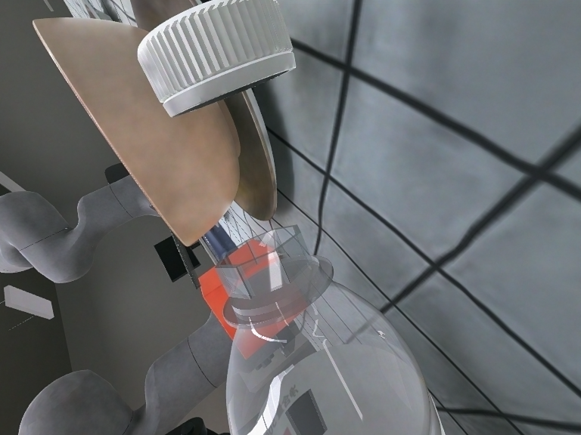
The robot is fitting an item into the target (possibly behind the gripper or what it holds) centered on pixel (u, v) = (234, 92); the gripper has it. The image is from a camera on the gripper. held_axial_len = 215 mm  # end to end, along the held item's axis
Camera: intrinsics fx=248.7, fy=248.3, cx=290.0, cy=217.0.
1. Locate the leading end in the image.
[258, 244]

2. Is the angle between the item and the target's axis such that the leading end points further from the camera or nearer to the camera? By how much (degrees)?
Further, 16 deg

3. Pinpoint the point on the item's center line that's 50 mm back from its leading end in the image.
[325, 392]

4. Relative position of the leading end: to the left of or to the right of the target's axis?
Left

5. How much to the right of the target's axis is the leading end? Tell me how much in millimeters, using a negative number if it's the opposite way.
-10

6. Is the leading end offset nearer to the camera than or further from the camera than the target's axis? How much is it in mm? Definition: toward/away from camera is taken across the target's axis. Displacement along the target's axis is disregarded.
Hard to tell from this view: somewhere between 12 mm nearer and 1 mm nearer. A closer look or another angle would help.

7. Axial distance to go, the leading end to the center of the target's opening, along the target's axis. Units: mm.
35 mm

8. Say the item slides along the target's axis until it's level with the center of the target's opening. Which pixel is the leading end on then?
[190, 109]

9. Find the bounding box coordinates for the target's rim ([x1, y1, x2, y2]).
[178, 70, 288, 114]

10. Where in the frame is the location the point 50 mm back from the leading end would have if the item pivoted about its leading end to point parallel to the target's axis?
[314, 354]

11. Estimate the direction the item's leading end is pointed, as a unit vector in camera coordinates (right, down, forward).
[-0.37, -0.91, -0.19]

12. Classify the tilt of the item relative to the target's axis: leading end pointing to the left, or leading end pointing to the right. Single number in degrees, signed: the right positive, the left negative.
1
